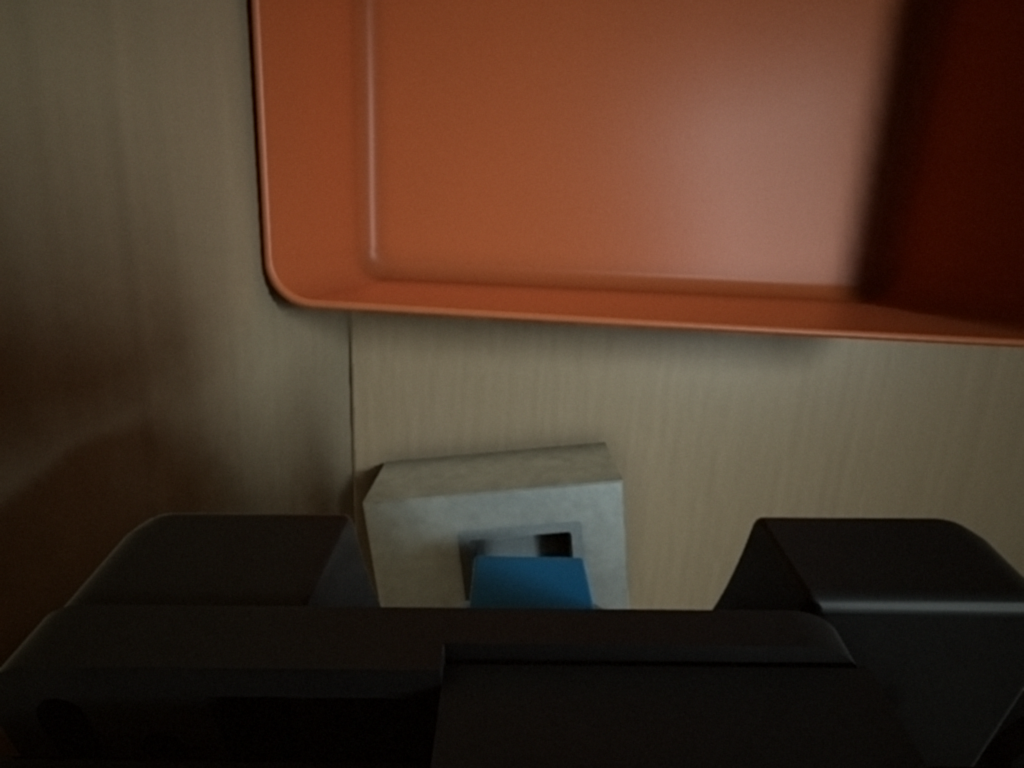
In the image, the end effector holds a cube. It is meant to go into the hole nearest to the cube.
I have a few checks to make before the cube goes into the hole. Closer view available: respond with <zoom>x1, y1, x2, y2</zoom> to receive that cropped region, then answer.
<zoom>410, 430, 650, 670</zoom>
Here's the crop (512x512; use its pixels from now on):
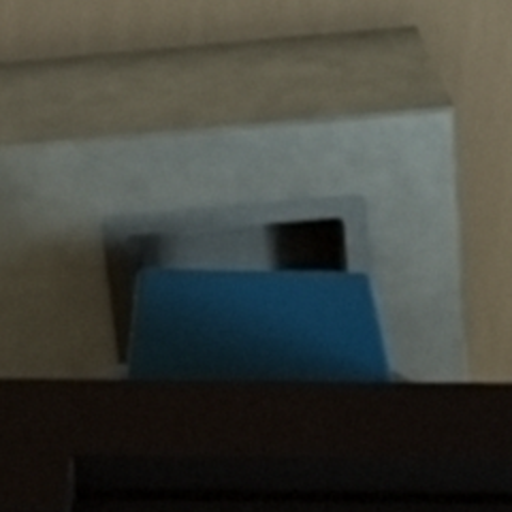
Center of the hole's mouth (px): (244, 322)
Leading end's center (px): (251, 367)
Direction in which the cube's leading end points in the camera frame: [0.00, -0.25, 0.97]
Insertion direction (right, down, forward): [0.00, -0.24, 0.97]
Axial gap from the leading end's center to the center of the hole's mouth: 24.4 mm
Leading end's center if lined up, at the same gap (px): (248, 428)
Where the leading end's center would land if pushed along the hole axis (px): (246, 267)
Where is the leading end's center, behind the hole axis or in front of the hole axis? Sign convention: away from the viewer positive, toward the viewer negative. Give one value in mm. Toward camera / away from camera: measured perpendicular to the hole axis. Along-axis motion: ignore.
-9.2
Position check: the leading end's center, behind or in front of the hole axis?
In front
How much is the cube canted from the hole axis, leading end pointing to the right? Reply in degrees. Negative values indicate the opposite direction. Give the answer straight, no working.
0
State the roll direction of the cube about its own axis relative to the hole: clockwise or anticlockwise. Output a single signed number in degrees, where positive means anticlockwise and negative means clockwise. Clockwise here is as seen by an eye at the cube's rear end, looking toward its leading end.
-7
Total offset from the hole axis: 9.2 mm
